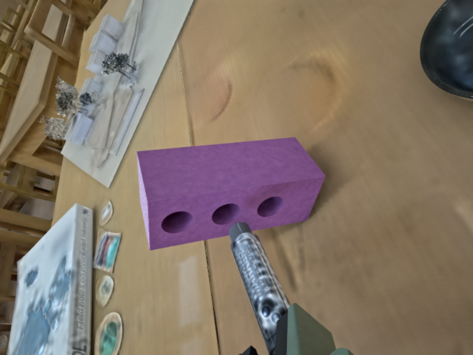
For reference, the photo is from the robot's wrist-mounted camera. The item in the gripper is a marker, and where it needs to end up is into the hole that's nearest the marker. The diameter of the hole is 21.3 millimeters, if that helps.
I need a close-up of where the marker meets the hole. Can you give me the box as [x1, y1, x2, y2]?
[140, 185, 310, 355]
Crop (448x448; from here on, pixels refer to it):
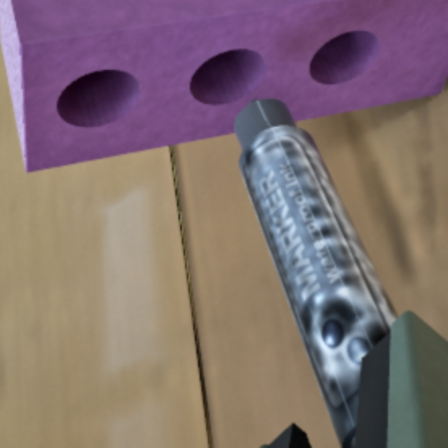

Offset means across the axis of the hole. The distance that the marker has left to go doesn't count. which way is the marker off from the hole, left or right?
right

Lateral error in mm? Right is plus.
3.5 mm

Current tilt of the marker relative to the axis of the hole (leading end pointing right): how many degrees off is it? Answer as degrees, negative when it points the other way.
1

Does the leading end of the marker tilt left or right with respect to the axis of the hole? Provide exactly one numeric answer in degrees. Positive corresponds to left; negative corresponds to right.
-1

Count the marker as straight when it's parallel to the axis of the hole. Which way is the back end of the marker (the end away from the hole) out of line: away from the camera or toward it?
Toward it
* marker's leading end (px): (253, 101)
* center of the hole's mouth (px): (228, 77)
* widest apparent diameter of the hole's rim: 80 px
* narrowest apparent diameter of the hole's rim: 49 px
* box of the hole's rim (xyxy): [189, 49, 266, 104]
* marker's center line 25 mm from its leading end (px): (283, 172)
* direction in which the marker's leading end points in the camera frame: [-0.28, -0.55, 0.79]
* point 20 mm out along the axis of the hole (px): (253, 136)
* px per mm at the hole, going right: 3.8
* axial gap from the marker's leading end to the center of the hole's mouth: 10.2 mm
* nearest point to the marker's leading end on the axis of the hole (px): (241, 106)
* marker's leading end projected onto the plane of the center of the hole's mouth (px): (240, 72)
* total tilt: 9°
